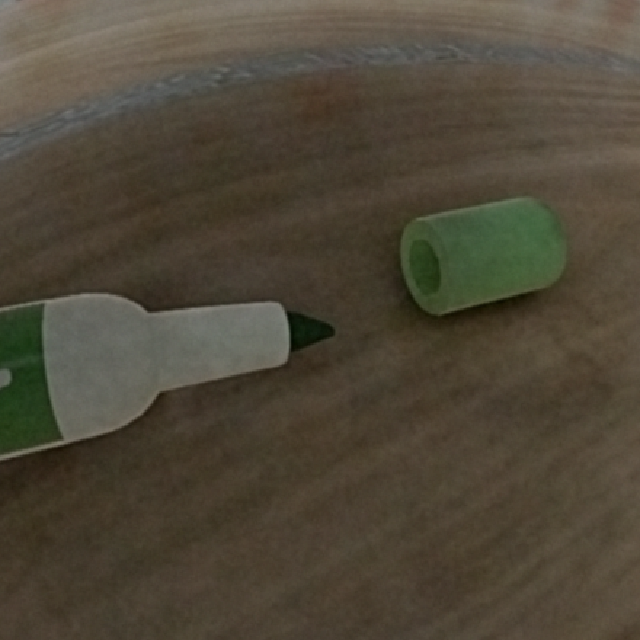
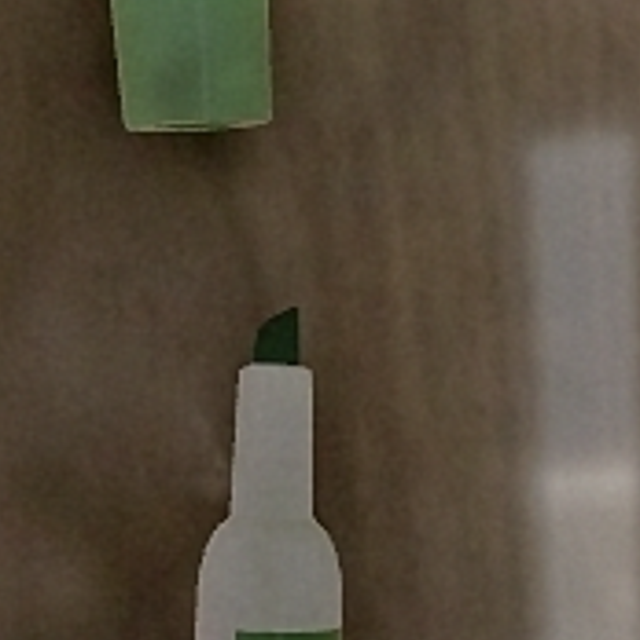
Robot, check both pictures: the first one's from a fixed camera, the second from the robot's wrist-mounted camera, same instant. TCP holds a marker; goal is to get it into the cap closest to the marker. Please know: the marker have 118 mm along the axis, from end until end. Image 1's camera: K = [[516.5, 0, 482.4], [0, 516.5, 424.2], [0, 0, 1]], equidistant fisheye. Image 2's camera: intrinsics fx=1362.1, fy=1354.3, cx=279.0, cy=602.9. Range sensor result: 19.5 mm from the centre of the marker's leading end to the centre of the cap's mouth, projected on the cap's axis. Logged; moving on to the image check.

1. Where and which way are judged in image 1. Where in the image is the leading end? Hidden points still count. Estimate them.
[331, 328]
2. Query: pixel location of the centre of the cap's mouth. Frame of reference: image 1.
[424, 267]
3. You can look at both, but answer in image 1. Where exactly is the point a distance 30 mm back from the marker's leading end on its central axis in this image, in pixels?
[97, 366]
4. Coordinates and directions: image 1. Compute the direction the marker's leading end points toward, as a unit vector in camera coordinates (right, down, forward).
[0.78, -0.20, 0.60]
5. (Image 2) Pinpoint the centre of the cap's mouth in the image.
[198, 125]
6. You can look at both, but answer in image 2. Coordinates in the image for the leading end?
[285, 307]
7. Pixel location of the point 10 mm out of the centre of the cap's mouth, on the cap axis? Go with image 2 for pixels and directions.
[204, 222]
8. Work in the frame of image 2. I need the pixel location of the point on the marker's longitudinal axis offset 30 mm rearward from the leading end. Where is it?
[277, 579]
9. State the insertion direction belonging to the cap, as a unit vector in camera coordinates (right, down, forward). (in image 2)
[-0.05, -0.96, -0.28]
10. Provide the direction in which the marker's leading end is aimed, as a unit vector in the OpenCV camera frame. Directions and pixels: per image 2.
[0.03, -1.00, -0.10]
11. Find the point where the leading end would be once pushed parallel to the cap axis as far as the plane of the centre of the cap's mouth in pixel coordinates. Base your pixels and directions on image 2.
[275, 120]
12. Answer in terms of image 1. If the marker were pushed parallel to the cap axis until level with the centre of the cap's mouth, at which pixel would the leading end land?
[455, 291]
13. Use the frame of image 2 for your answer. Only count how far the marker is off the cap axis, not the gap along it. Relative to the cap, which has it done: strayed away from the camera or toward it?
toward
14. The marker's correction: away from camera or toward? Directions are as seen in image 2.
Away from the camera.
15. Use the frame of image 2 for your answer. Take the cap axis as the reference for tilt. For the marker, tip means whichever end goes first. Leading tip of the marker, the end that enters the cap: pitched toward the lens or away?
Away
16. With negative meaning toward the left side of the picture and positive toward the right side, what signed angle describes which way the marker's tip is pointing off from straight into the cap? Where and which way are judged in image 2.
+5°
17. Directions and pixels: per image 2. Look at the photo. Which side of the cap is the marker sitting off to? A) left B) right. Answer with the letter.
B
